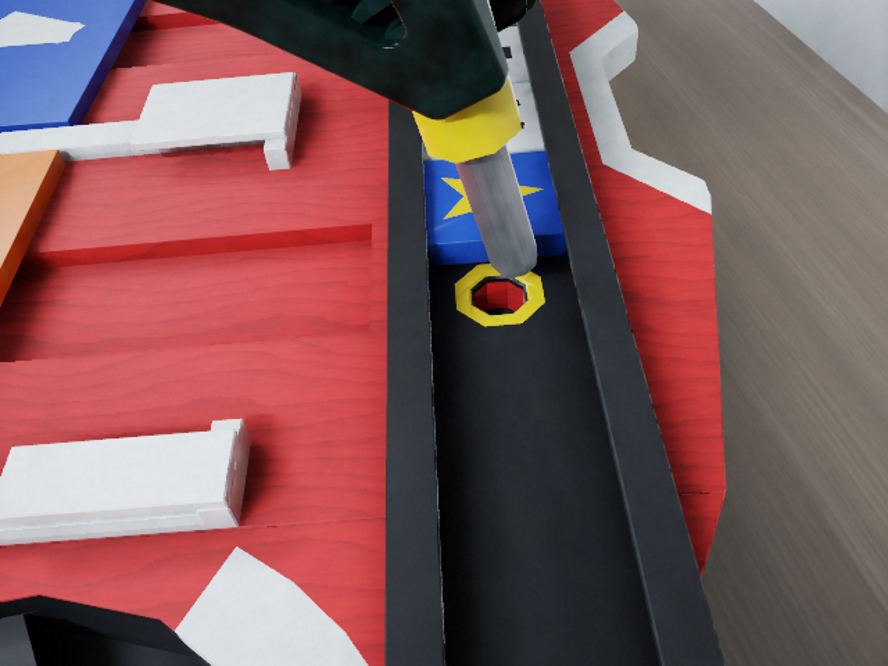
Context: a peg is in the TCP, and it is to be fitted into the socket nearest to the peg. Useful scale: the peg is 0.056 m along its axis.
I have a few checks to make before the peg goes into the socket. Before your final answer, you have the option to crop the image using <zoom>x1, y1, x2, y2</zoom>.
<zoom>390, 70, 680, 360</zoom>
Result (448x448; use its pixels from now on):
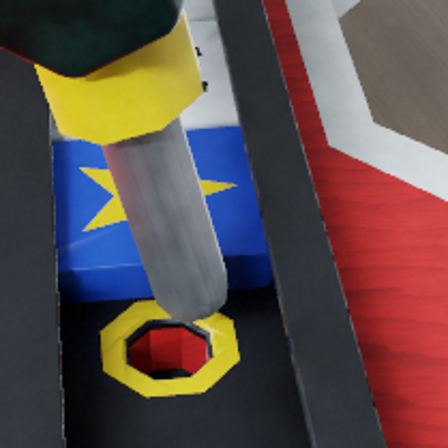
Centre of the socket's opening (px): (168, 345)
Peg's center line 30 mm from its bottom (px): (130, 100)
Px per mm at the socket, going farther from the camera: 5.3
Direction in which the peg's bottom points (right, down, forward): [0.30, 0.69, 0.66]
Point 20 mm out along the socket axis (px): (165, 229)
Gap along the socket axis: 10 mm
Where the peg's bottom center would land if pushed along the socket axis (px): (197, 359)
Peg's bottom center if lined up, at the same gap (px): (167, 289)
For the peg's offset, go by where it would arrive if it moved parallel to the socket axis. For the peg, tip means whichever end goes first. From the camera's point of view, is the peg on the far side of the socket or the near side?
The near side
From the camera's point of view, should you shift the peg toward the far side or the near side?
The far side
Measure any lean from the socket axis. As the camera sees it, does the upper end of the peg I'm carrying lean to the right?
No
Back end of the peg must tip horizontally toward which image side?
Right
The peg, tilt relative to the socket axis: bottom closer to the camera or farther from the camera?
Closer
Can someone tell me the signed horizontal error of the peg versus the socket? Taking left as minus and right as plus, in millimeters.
+4 mm
